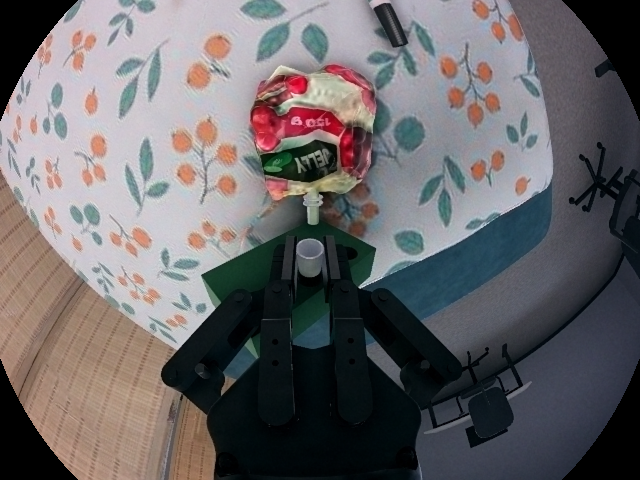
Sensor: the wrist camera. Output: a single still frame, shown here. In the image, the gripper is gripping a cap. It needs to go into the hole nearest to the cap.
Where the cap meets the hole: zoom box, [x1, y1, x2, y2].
[290, 210, 390, 310]
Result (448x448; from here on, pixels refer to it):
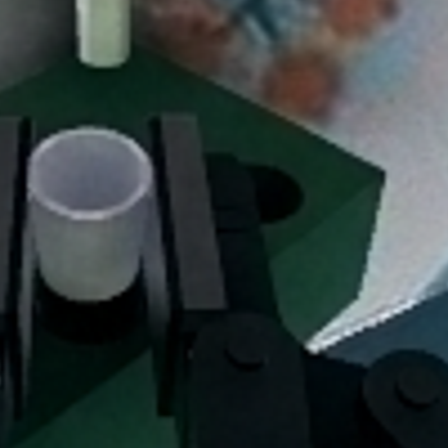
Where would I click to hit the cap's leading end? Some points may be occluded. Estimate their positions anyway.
[89, 266]
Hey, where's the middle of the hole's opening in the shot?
[90, 304]
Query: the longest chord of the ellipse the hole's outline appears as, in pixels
106
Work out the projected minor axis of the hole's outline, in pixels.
73
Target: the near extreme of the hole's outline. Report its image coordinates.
[89, 342]
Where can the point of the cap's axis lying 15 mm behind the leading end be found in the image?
[89, 196]
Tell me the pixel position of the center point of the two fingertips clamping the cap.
[89, 197]
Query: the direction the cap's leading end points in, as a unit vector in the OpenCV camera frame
[-0.03, 0.71, 0.70]
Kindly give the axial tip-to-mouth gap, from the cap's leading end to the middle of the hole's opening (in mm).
9.5
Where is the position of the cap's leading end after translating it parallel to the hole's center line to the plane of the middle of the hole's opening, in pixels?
[88, 313]
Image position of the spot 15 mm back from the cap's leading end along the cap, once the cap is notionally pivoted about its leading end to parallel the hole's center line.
[89, 184]
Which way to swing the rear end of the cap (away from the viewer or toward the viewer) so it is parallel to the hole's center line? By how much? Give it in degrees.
10° away
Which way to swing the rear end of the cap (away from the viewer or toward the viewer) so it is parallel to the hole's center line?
Away
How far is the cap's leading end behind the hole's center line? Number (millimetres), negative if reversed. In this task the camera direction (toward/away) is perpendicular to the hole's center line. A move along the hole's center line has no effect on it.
-2.0
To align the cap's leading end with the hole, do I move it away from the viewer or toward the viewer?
Away
